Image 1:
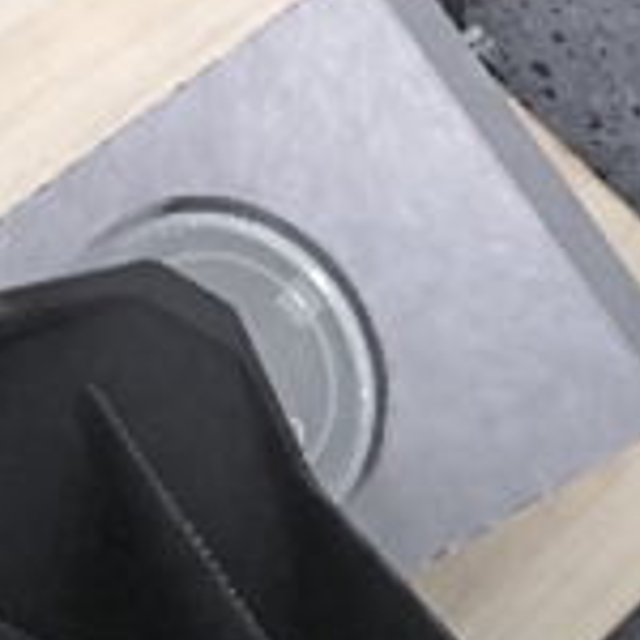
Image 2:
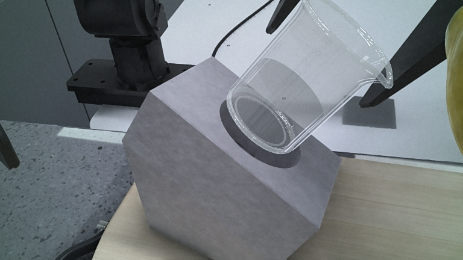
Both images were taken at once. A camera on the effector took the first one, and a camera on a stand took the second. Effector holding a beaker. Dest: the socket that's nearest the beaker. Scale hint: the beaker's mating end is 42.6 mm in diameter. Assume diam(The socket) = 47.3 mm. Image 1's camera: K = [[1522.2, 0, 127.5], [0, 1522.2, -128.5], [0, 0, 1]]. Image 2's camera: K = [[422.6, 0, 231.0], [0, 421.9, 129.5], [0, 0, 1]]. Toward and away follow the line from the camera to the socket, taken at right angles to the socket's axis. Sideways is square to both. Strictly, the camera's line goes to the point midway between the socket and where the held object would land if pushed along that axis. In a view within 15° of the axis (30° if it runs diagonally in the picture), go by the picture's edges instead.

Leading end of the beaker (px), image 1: (222, 370)
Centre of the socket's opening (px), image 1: (210, 376)
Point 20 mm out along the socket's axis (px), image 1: (156, 420)
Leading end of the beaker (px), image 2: (259, 121)
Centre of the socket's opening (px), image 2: (261, 130)
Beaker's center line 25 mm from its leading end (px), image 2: (293, 86)
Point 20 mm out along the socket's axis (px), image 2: (284, 101)
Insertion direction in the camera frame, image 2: [-0.51, 0.68, 0.52]
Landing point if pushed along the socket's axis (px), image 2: (255, 126)
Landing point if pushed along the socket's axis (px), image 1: (231, 363)

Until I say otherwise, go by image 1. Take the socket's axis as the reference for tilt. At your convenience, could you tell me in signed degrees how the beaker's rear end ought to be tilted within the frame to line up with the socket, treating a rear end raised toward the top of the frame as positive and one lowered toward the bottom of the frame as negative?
+3.4°

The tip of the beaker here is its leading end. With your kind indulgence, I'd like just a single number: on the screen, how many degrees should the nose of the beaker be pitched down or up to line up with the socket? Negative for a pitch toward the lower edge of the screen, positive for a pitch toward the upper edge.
-3.4°

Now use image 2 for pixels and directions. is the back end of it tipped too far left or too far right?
right

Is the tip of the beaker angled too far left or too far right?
Too far left
